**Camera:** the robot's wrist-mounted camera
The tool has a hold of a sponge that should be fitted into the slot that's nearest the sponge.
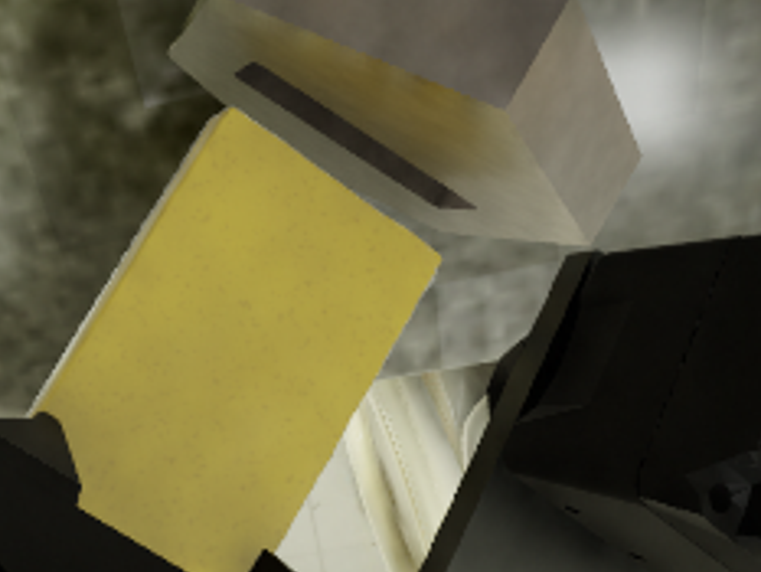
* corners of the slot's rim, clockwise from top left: (231, 75), (253, 59), (482, 210), (437, 208)
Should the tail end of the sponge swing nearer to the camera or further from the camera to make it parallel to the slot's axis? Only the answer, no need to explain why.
further
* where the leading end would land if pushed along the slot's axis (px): (353, 140)
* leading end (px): (327, 184)
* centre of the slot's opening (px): (354, 141)
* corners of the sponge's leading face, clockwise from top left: (210, 116), (232, 100), (449, 255), (407, 254)
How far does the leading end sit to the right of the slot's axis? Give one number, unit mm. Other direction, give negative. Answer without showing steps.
-0.5
